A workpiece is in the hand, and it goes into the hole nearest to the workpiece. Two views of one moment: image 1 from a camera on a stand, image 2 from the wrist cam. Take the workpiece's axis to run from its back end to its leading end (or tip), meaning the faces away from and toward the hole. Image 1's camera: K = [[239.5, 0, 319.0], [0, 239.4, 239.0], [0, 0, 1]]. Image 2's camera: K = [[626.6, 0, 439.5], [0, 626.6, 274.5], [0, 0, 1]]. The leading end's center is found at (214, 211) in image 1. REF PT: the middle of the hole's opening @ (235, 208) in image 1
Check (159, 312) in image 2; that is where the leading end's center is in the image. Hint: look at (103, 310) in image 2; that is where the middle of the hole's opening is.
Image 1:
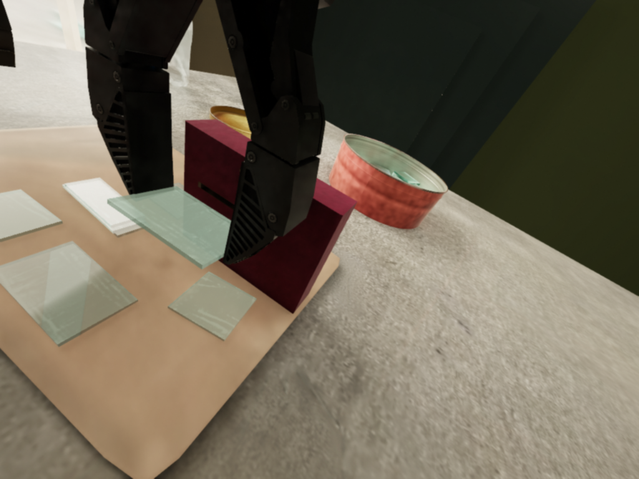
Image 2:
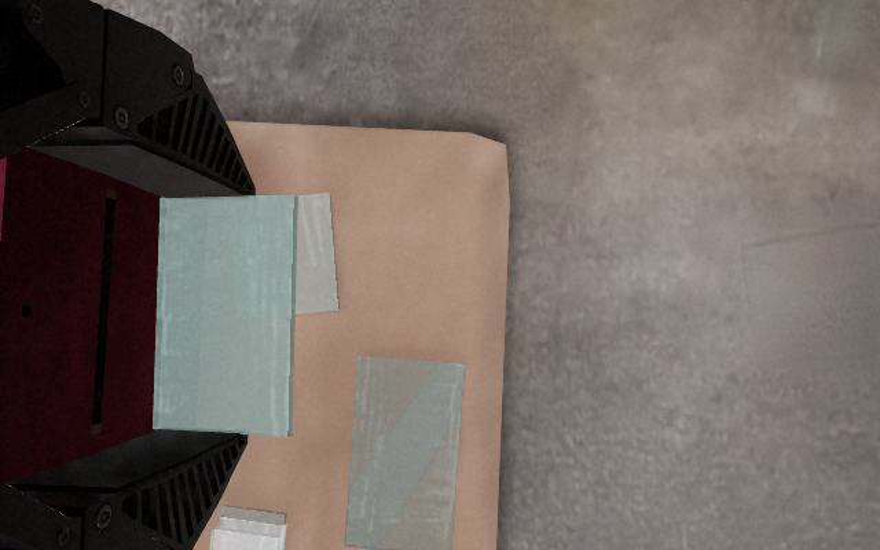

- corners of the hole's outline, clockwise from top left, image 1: (201, 183), (272, 229), (271, 234), (200, 188)
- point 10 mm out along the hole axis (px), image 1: (225, 212)
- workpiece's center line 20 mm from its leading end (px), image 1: (190, 220)
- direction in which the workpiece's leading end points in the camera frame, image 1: [0.38, -0.36, 0.85]
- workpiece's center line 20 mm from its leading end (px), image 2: (218, 313)
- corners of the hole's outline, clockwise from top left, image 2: (106, 197), (115, 199), (101, 423), (91, 425)
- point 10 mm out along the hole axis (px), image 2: (133, 311)
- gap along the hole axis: 22.2 mm
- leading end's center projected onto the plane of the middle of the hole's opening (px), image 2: (92, 309)
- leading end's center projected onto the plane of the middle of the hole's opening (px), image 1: (236, 202)
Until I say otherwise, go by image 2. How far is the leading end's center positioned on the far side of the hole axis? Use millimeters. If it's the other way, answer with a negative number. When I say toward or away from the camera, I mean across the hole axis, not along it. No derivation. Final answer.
-5.6
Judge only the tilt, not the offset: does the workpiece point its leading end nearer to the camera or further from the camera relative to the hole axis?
further
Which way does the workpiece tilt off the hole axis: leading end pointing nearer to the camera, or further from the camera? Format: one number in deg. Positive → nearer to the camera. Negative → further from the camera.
-6
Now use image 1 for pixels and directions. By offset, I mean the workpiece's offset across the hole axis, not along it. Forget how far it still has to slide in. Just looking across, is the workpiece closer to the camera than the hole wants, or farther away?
closer
